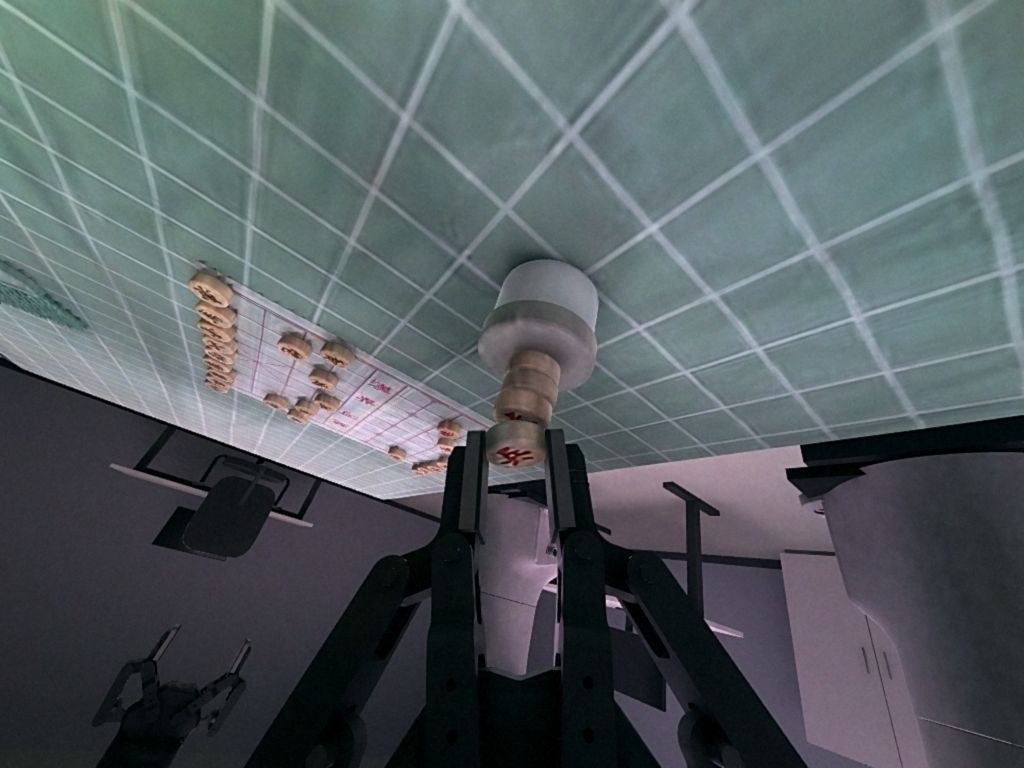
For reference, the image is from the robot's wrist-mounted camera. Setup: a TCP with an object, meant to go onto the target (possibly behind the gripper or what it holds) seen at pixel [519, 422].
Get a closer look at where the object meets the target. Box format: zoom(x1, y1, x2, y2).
zoom(480, 380, 600, 500)
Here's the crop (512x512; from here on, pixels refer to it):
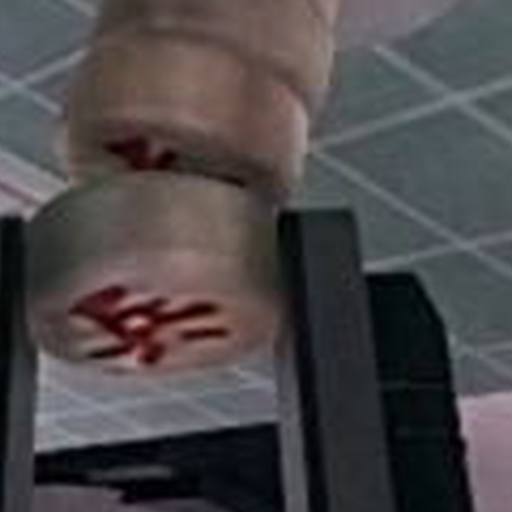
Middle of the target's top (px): [169, 181]
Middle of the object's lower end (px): [151, 232]
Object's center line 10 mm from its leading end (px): [153, 328]
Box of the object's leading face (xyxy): [22, 164, 281, 291]
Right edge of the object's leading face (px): [279, 238]
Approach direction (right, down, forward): [0.23, -0.83, 0.51]
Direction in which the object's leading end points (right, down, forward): [-0.01, -0.80, 0.60]
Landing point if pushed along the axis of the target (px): [167, 170]
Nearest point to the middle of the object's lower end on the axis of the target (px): [154, 243]
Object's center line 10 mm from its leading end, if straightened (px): [127, 329]

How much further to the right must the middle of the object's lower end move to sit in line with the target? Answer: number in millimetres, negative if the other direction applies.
0.5

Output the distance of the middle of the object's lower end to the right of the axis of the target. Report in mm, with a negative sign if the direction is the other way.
-0.5

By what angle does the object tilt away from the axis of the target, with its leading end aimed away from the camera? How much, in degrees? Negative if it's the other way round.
7

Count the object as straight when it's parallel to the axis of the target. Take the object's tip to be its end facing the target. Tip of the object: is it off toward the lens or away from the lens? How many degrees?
Away from the lens, 7°

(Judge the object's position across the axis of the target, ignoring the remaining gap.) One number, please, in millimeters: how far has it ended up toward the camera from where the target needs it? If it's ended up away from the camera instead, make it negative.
+2.4 mm

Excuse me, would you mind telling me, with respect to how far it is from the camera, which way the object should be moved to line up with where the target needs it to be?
Farther from the camera

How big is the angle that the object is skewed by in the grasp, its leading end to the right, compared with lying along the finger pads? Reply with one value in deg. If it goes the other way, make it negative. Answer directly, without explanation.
0

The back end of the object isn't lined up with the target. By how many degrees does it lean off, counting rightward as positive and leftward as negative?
+14°

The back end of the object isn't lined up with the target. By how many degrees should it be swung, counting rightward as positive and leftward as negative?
-14°
